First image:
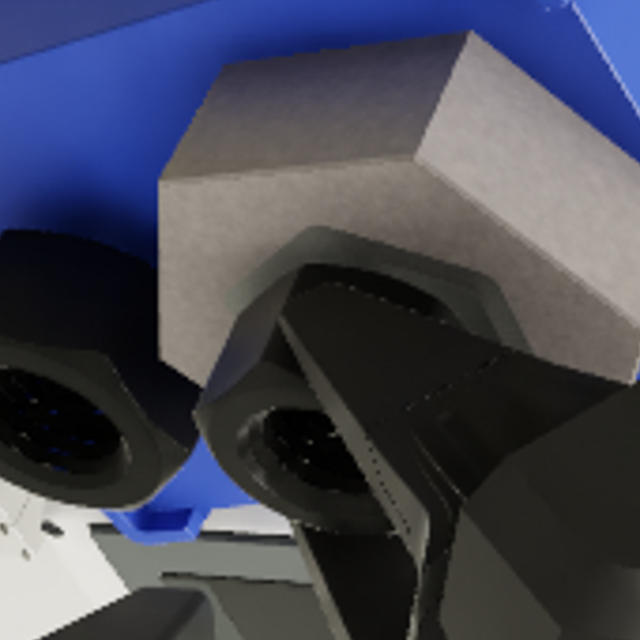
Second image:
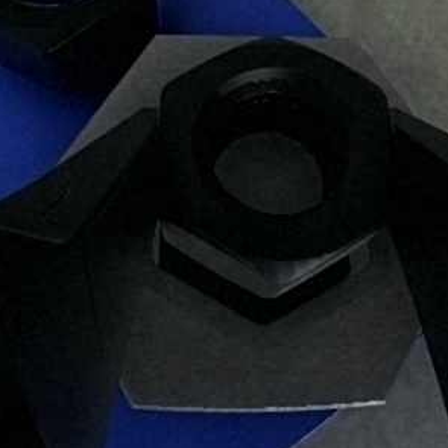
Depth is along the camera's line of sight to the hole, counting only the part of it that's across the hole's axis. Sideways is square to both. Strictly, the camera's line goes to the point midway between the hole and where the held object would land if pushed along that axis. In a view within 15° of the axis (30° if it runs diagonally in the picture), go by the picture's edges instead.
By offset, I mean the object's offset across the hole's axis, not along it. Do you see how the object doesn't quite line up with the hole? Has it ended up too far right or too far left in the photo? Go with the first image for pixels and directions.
It's ended up too far left.
